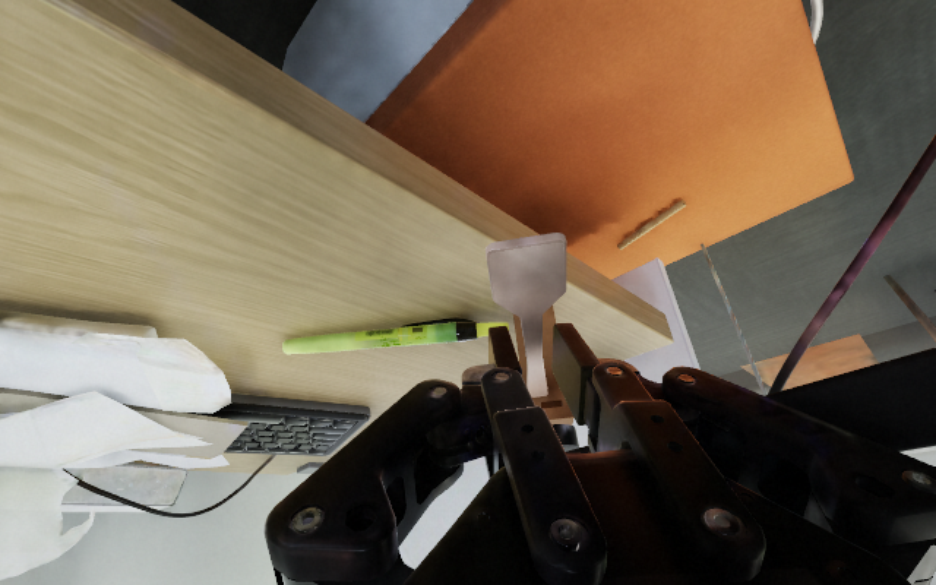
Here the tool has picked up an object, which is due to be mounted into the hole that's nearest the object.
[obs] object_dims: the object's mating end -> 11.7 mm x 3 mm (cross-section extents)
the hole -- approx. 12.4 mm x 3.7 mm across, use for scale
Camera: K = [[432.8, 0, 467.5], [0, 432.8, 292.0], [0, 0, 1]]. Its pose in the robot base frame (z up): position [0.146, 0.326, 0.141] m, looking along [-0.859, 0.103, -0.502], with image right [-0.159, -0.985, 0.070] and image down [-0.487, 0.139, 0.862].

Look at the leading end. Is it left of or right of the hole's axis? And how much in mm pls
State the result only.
Left, 7.6 mm
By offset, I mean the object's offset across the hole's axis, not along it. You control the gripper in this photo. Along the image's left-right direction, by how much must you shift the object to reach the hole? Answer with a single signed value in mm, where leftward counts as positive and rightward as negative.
-7.6 mm
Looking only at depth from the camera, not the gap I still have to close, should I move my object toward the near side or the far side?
Toward the near side.
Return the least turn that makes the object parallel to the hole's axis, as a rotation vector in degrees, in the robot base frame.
[0, 0, 0]
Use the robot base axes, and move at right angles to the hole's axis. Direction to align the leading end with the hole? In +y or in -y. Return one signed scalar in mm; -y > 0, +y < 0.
6.8
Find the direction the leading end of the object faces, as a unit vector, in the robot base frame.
[-1.00, 0.00, 0.00]
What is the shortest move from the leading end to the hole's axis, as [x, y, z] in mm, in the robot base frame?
[0.0, -6.8, 5.9]
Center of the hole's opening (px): (551, 404)
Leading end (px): (537, 394)
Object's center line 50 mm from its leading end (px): (535, 364)
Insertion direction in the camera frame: [0.16, 0.49, 0.86]
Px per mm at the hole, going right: 1.8
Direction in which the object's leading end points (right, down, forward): [0.16, 0.48, 0.86]
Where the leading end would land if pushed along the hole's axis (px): (537, 395)
